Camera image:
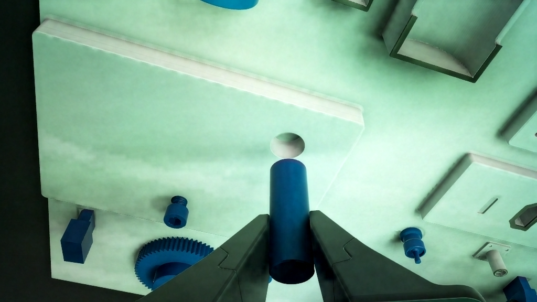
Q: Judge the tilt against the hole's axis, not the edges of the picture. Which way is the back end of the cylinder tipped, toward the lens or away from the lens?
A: Away from the lens
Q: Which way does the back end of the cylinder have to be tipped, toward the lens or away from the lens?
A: Toward the lens
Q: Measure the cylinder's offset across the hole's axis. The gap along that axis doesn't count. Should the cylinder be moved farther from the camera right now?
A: Yes
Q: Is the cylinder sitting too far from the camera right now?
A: No
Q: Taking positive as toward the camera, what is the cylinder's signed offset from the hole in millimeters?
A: +9.4 mm
